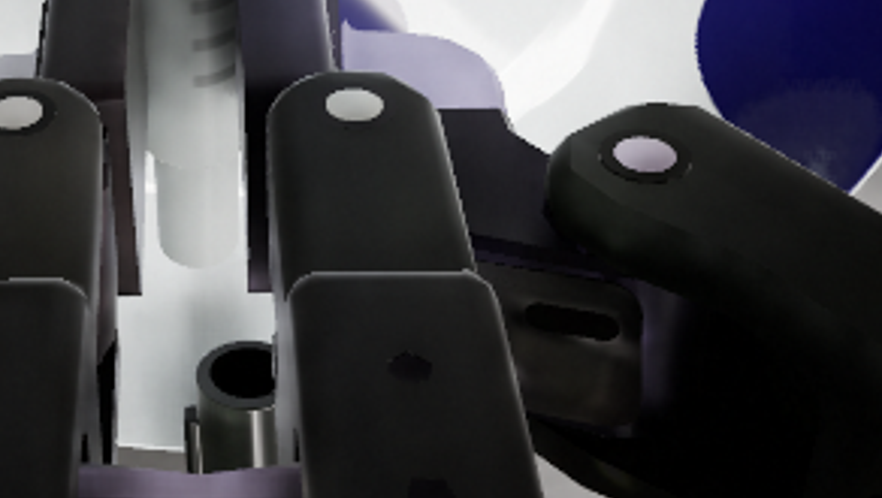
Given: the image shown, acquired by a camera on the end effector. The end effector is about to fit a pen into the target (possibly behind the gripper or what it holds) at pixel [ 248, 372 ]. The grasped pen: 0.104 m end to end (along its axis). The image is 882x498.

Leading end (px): (198, 236)
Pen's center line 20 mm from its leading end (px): (194, 112)
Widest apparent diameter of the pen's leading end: 81 px
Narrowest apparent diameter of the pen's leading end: 63 px
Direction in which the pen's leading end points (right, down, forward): [0.08, 0.65, 0.75]
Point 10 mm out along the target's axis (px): (247, 303)
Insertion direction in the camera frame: [0.08, 0.84, 0.54]
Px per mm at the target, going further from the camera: 5.7
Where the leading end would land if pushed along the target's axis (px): (204, 385)
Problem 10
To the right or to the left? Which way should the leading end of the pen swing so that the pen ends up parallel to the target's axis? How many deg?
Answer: 0°
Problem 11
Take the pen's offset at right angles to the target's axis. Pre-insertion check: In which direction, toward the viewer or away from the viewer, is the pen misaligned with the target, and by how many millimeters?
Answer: Toward the viewer, 2.2 mm
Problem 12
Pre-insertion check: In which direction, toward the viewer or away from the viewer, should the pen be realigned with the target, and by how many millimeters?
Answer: Away from the viewer, 2.2 mm
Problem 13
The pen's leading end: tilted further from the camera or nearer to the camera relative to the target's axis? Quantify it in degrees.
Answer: Further, 16°
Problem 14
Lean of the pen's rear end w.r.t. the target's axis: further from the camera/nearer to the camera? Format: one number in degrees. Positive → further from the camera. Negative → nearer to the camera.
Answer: -16
